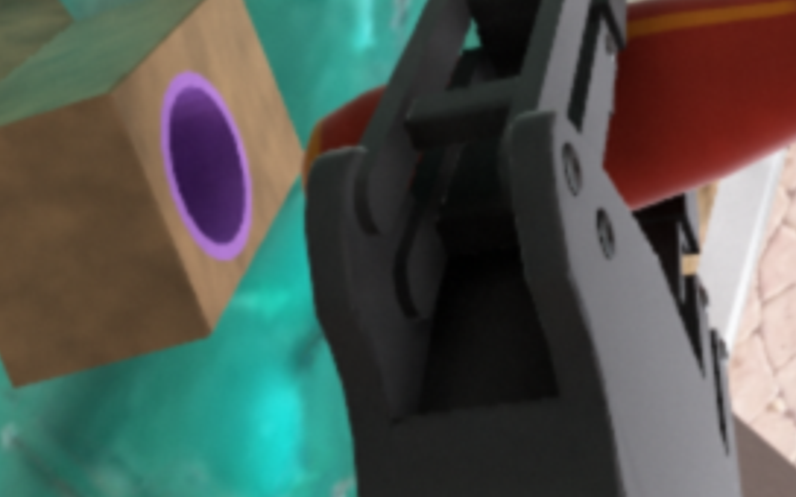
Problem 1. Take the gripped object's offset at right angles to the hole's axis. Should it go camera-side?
No.
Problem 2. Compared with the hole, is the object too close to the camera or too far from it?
Too close
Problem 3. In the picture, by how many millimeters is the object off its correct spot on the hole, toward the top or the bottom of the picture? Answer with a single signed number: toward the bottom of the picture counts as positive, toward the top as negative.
+8.5 mm
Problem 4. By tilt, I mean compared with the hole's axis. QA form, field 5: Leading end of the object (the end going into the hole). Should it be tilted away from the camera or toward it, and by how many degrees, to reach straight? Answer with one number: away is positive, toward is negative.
2°
